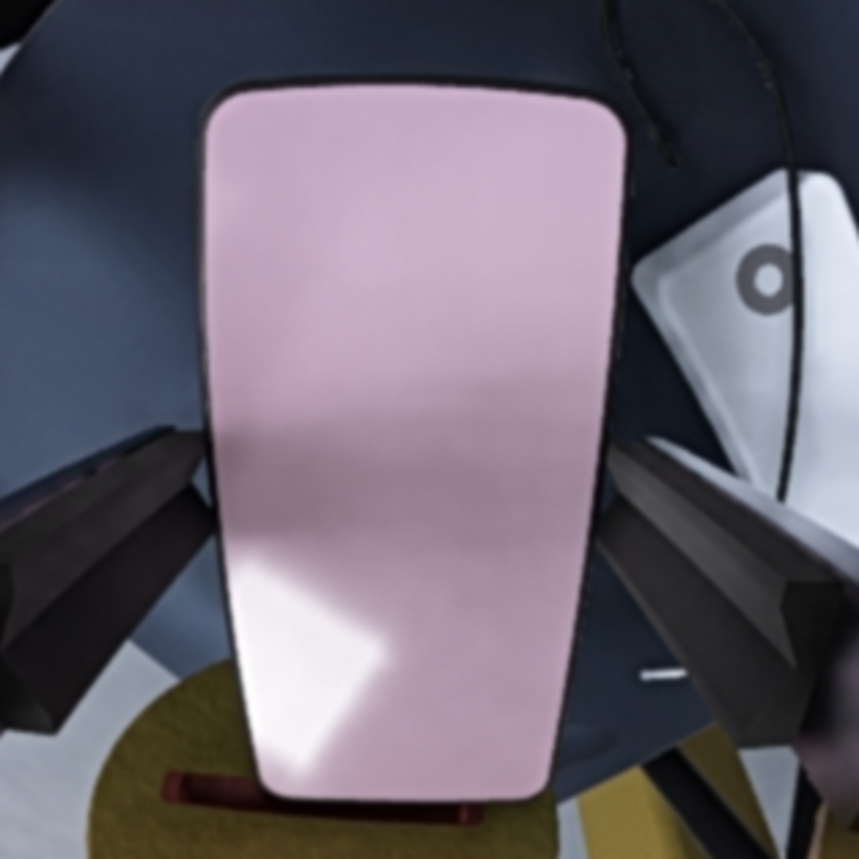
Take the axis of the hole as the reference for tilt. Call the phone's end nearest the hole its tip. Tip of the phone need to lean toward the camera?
No

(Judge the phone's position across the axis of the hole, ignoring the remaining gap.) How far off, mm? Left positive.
-21.6 mm

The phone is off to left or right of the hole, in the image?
Right

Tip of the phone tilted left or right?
Right

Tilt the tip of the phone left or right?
Left
